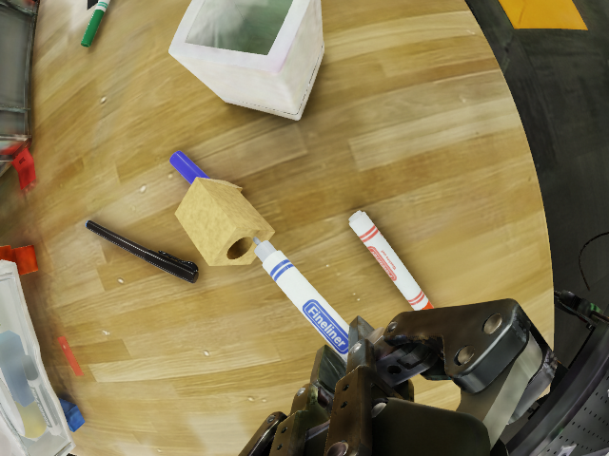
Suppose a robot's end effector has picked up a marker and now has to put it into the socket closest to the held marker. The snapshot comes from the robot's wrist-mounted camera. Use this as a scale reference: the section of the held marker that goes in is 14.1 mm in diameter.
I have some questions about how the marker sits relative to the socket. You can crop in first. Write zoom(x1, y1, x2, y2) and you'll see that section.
zoom(200, 170, 340, 310)
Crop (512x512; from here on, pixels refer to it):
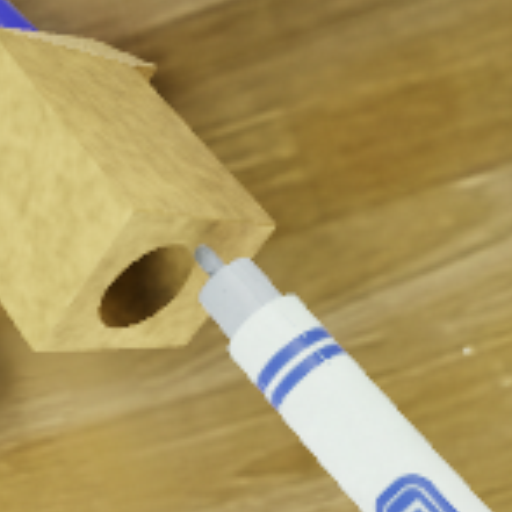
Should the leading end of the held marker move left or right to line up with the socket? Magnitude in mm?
10.7 mm left
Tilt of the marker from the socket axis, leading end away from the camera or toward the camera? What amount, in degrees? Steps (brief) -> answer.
If it were straight, the marker would be seen about 62° from end-on
It's seen about 65° from end-on
Its rear end leans 65 - 62 = 3° away from the camera, so its leading end points toward the camera
Answer: 3° toward
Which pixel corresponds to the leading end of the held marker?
(197, 247)
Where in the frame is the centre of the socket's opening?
(147, 287)
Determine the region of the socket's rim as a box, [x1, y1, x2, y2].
[98, 244, 194, 328]
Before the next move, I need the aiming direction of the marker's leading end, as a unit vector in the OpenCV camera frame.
[-0.65, -0.68, 0.33]
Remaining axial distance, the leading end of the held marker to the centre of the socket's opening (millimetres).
0.9 mm
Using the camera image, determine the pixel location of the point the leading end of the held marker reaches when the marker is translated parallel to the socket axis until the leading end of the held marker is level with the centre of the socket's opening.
(194, 244)
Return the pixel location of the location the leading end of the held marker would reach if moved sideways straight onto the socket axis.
(150, 291)
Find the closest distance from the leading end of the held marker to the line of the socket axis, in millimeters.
10.8
